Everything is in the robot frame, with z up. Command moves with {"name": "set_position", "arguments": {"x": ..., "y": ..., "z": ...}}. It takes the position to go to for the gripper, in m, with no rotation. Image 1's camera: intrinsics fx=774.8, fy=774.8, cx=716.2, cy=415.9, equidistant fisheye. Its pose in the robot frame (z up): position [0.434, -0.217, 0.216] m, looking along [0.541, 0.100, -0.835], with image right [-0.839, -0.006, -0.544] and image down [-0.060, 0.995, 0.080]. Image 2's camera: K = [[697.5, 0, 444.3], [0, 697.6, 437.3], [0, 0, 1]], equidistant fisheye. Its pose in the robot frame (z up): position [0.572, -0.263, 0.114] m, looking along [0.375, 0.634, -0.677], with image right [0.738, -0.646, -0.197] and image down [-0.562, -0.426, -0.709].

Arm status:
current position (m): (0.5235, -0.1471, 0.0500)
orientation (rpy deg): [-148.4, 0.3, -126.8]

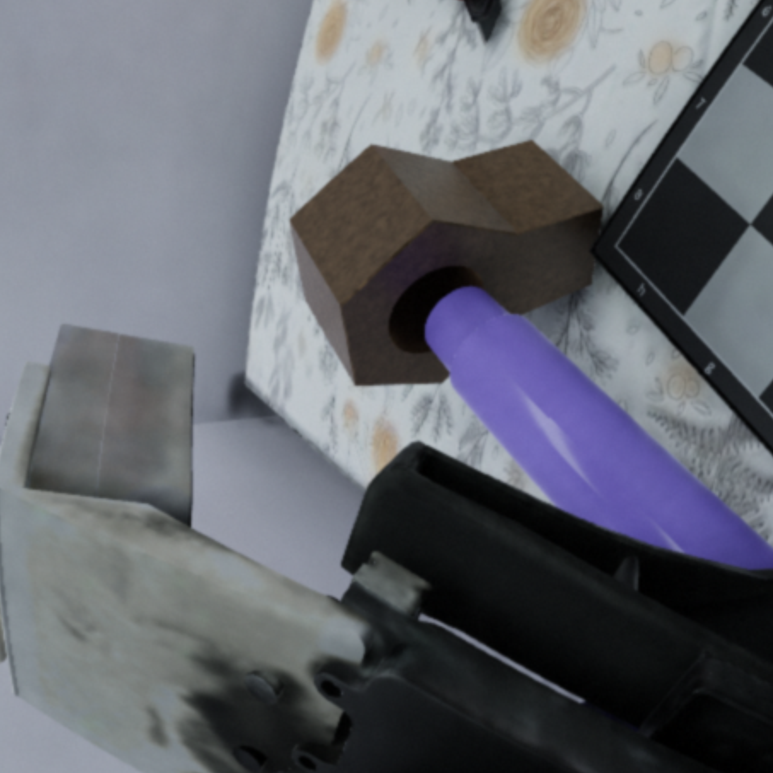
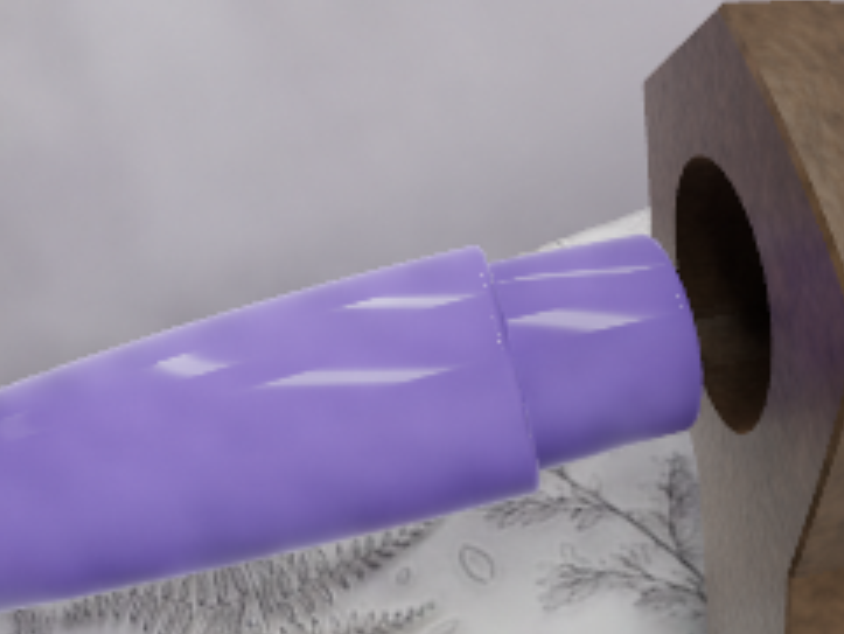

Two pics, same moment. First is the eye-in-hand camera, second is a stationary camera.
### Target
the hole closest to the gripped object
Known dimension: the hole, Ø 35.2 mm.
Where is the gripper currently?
(0.5235, -0.1471, 0.0500)
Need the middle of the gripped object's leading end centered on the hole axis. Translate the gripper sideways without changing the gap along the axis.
{"name": "set_position", "arguments": {"x": 0.5252, "y": -0.1450, "z": 0.0522}}
